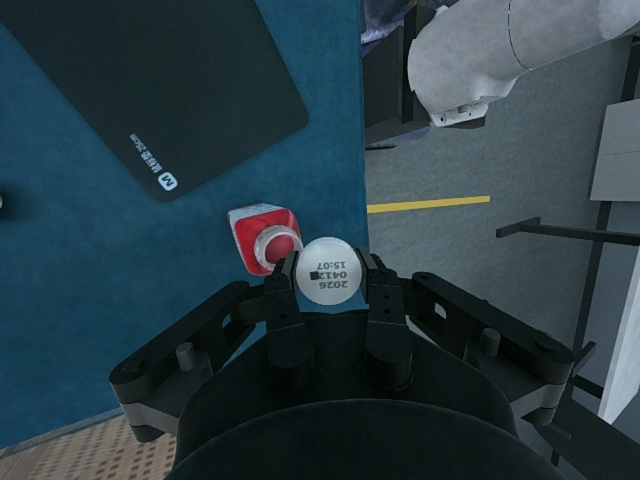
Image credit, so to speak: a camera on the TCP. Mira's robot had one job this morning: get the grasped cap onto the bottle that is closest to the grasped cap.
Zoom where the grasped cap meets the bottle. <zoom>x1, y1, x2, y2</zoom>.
<zoom>200, 180, 350, 330</zoom>
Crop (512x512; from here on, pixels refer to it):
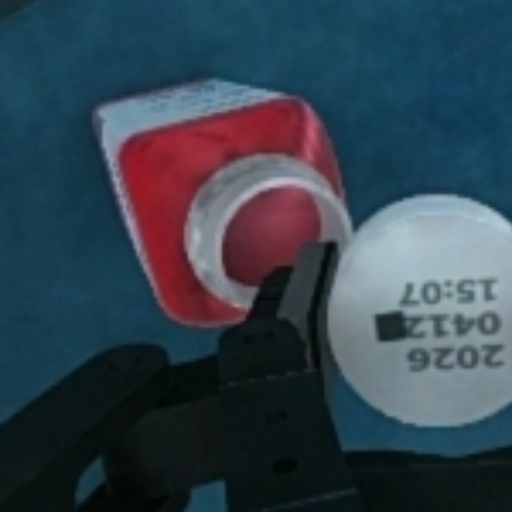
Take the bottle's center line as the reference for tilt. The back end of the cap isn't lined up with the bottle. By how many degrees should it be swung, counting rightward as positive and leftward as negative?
+25°
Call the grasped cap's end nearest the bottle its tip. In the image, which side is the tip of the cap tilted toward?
Right
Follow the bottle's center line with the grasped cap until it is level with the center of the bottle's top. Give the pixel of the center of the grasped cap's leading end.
(359, 246)
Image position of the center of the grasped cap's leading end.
(436, 296)
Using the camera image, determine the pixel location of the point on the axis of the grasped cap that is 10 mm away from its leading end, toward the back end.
(438, 311)
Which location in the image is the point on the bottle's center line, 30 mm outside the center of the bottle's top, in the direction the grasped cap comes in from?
(328, 284)
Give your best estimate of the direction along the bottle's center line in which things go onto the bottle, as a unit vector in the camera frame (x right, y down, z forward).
[-0.42, -0.18, 0.89]
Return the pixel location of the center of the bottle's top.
(286, 248)
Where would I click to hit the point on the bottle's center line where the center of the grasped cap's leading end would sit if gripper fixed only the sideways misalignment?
(349, 301)
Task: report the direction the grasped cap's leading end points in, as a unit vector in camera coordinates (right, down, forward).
[0.00, -0.17, 0.99]
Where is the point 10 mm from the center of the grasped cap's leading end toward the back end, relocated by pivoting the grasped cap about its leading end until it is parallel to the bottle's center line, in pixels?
(461, 311)
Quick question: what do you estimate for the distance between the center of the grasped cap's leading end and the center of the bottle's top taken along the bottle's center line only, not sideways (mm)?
42.0
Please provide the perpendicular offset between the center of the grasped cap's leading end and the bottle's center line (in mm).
18.2
